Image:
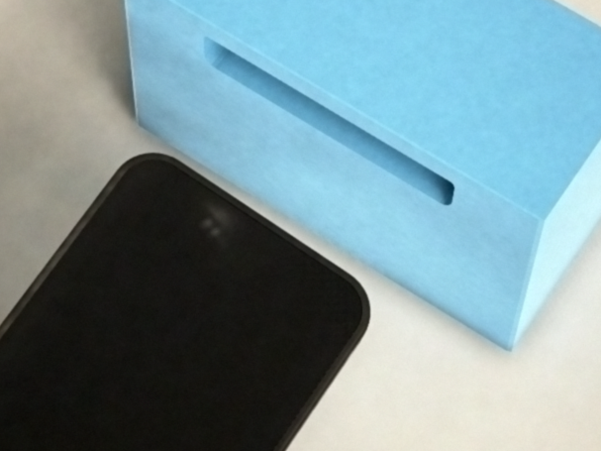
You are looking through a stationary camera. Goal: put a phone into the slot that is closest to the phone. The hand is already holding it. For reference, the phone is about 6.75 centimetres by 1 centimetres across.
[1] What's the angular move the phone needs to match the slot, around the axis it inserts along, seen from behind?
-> 8 degrees counterclockwise

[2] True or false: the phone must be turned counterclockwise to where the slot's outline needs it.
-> True

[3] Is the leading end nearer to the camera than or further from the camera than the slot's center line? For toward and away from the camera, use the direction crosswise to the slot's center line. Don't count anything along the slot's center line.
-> Nearer

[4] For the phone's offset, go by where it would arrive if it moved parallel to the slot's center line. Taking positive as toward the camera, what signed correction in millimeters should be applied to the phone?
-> -7.9 mm

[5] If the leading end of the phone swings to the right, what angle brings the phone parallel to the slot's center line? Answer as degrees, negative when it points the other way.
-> 1

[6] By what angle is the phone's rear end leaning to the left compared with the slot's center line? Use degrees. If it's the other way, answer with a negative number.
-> -1

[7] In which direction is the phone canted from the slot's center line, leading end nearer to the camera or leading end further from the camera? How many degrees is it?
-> 1 deg nearer

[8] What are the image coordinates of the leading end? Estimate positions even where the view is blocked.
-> (262, 222)

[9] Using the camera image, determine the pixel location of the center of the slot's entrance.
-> (326, 121)

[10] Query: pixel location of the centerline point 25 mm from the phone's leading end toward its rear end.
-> (201, 307)

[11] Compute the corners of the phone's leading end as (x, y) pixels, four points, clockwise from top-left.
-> (161, 145), (370, 285), (364, 298), (158, 160)

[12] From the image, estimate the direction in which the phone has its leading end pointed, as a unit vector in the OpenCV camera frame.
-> [0.55, -0.76, 0.36]

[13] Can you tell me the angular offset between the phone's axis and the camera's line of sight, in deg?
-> 70

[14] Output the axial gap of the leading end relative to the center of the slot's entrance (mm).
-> 33.1

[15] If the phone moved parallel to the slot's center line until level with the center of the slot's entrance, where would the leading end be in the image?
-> (342, 116)
